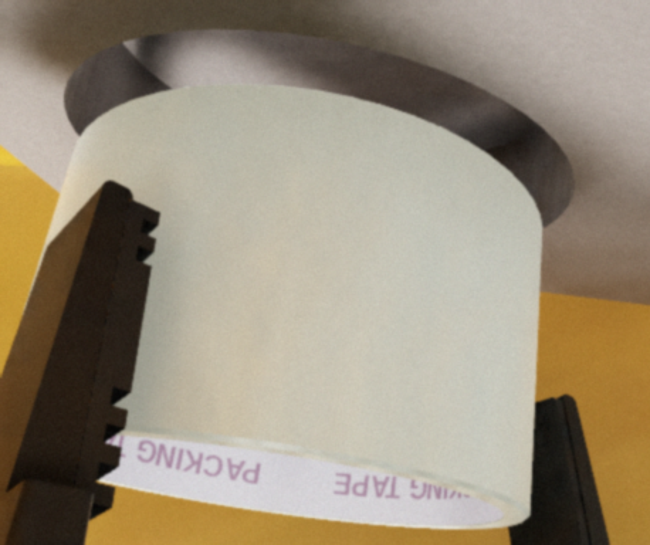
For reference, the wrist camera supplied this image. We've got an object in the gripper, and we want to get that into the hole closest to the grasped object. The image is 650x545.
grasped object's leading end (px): (308, 222)
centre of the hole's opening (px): (320, 172)
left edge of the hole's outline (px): (71, 124)
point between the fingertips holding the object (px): (357, 338)
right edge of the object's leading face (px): (528, 261)
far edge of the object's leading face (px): (295, 298)
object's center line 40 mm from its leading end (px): (271, 439)
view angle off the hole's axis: 68.1 deg
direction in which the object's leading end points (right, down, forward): [0.13, -0.92, 0.38]
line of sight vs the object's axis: 64.5 deg
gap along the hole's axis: 8.0 mm
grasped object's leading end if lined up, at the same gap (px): (312, 214)
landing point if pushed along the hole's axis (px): (316, 182)
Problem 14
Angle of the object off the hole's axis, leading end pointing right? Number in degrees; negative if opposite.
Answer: -0.7
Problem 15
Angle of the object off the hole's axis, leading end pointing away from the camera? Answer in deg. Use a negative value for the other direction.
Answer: +7.3
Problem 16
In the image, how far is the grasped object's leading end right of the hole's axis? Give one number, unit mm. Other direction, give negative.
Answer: -0.4
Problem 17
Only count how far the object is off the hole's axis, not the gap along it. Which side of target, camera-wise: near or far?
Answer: Far.
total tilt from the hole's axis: 7.3 deg
